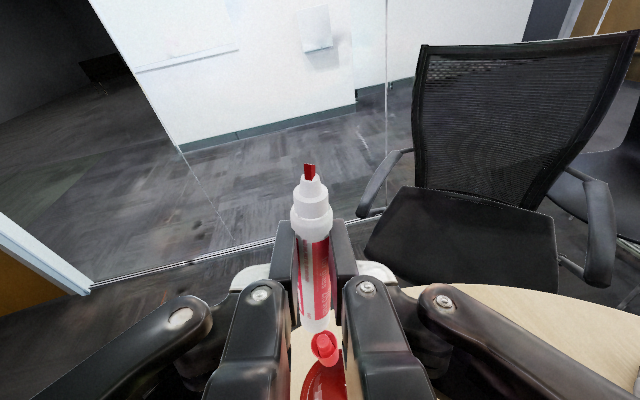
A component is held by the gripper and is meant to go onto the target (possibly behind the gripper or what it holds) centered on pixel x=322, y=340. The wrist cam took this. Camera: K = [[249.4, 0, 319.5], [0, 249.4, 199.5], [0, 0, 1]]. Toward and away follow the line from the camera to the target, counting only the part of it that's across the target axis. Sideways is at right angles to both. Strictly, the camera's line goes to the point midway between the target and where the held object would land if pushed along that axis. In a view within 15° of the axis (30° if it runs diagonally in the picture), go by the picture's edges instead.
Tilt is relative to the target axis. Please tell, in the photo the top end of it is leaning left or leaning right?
right
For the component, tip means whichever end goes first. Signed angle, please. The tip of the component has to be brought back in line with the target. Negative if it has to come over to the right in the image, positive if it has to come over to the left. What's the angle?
-9°
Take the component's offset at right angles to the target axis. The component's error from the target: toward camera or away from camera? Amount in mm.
Away from camera, 3 mm.
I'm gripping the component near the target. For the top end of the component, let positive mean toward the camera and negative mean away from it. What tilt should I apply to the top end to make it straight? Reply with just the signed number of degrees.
-4
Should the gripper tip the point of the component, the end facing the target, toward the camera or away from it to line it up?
Toward the camera
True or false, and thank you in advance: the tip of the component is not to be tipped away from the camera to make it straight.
True
